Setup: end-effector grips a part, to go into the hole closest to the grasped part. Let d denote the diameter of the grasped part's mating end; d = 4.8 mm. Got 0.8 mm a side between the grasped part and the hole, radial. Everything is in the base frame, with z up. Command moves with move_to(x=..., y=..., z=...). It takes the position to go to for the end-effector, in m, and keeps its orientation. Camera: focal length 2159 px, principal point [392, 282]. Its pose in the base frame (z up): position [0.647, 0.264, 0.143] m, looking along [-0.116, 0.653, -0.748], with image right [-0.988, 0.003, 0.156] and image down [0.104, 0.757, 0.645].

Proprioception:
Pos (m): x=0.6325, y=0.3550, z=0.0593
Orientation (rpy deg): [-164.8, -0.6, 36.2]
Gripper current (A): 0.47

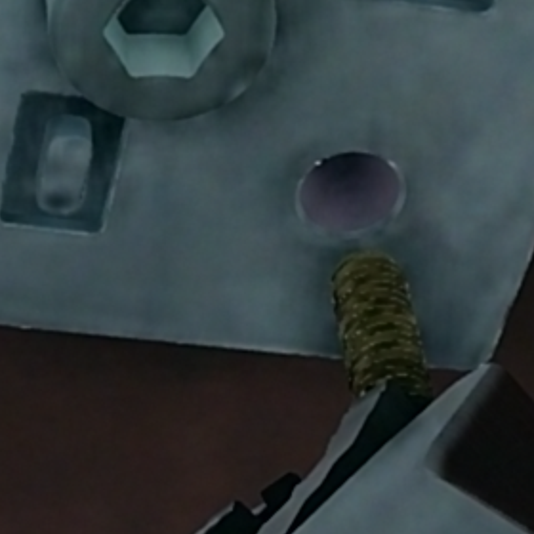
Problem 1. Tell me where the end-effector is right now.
x=0.6325, y=0.3550, z=0.0593
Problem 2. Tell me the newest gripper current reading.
0.47 A
